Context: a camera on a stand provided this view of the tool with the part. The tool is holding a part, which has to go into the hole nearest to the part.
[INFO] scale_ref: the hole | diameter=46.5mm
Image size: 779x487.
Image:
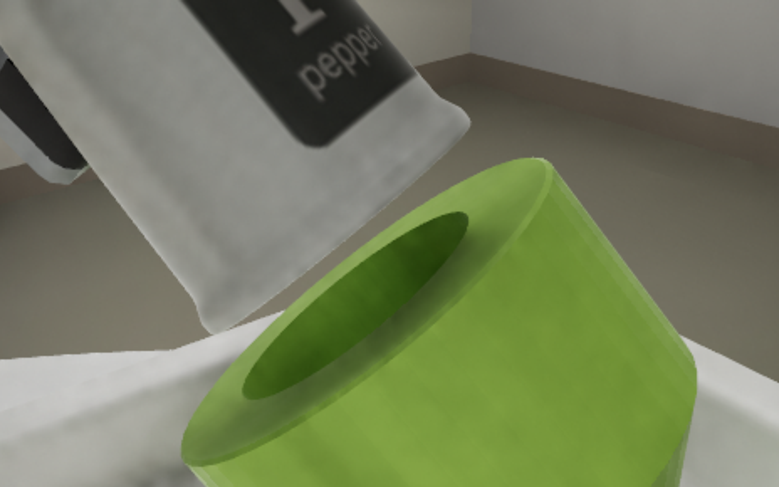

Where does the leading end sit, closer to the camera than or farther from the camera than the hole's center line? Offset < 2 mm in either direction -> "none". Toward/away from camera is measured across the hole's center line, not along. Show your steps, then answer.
Leading end at (338, 232), hole at (350, 303)
Gap along the axis ≈ 13.1 mm
Pushed straight in, it lands at (395, 303)
Its miss has a component of 27.9 px closer to the camera
Scale that way ≈ 1.48 px/mm
Offset = 27.9 / 1.48 = 18.9 mm
So: Closer

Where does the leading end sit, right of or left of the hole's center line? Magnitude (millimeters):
Right, 5.4 mm

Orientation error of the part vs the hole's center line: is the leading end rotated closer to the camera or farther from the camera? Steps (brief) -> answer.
If it were straight, the part would be seen about 82° from end-on
It's seen about 87° from end-on
Its back end leans 87 - 82 = 5° farther from the camera, so its leading end points closer to the camera
So: Closer

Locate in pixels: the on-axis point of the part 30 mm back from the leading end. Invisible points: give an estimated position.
(200, 63)

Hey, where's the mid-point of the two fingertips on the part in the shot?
(193, 47)

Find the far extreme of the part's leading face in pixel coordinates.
(331, 228)

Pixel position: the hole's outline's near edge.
(370, 333)

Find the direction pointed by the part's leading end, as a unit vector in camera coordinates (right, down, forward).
[0.64, 0.76, 0.08]

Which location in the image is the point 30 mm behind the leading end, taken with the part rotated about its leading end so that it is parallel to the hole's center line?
(198, 61)
